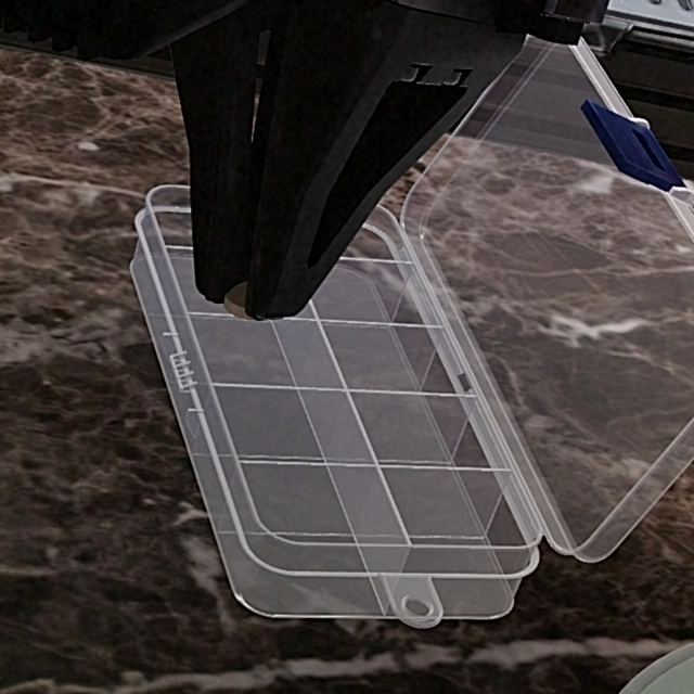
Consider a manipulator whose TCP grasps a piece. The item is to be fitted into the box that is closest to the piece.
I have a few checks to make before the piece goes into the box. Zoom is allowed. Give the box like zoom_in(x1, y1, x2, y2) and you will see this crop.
zoom_in(90, 90, 480, 480)
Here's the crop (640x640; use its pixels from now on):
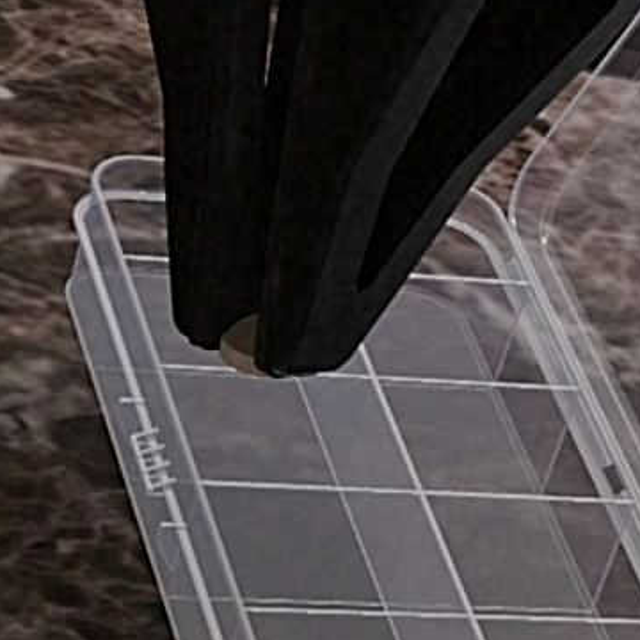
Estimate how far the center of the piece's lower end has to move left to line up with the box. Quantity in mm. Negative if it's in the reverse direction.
-6
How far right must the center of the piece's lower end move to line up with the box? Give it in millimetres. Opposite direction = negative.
6
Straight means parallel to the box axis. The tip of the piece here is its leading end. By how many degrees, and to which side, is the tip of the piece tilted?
8° to the right
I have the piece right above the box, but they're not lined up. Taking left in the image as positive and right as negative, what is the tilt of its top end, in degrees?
8°
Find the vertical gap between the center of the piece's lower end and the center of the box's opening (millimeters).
5
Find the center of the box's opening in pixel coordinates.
(288, 428)
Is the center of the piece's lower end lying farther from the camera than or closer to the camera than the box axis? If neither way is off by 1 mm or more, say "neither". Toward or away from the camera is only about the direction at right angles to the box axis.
farther
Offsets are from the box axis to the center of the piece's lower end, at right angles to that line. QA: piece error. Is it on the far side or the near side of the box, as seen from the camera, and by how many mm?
Far side, 6 mm
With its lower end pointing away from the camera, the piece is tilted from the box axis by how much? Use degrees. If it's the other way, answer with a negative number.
-4
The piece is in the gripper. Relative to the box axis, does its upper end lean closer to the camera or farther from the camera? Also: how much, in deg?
4° farther
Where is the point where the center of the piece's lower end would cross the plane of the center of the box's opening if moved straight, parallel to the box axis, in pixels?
(254, 393)
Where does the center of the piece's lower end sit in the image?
(262, 364)
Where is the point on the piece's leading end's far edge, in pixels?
(269, 343)
